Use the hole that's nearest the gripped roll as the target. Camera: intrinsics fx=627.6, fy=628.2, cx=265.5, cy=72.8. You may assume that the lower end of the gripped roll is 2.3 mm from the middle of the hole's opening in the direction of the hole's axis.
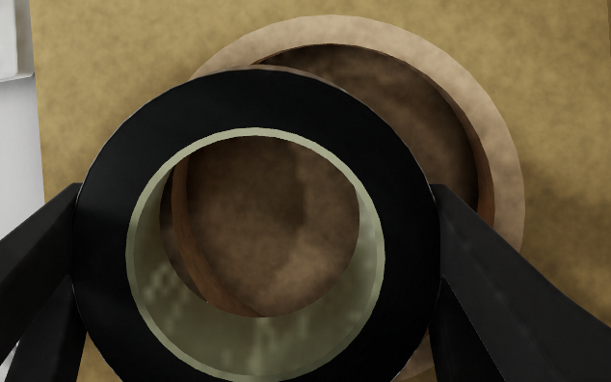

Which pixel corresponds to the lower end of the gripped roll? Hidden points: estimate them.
(259, 218)

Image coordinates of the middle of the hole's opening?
(328, 204)

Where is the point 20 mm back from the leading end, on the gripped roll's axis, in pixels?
(254, 254)

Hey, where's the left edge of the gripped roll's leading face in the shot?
(105, 218)

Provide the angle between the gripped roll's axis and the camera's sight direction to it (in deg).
16°

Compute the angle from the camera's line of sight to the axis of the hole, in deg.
13°

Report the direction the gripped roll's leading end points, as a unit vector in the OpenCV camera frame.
[0.02, -0.05, 1.00]

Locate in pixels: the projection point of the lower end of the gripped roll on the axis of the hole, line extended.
(328, 207)

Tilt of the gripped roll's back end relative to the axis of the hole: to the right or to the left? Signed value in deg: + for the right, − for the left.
5

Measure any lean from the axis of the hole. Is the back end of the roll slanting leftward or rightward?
It slants rightward.

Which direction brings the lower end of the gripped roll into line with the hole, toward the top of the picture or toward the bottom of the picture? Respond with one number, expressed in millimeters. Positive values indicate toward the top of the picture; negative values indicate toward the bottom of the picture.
2

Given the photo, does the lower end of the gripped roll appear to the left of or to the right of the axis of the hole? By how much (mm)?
Left, 13 mm

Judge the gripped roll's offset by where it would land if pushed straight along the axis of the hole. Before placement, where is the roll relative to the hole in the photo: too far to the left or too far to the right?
It's too far to the left.

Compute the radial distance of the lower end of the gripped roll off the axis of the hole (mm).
13 mm
